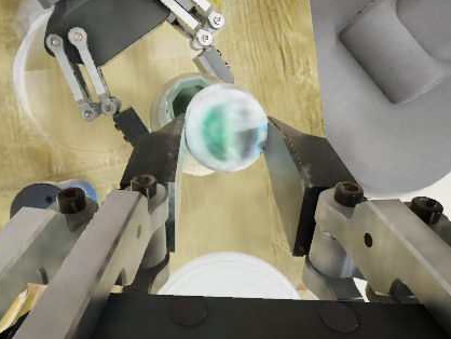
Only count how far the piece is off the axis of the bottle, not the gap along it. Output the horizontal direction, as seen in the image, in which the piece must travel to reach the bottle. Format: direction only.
left
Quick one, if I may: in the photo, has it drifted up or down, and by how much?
Down, 11.4 mm
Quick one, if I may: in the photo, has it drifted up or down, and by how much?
Down, 11.4 mm
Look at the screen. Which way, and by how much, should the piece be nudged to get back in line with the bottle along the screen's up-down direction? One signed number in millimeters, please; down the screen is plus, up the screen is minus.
-11.4 mm
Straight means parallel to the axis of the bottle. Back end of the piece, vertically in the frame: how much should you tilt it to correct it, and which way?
24°, up
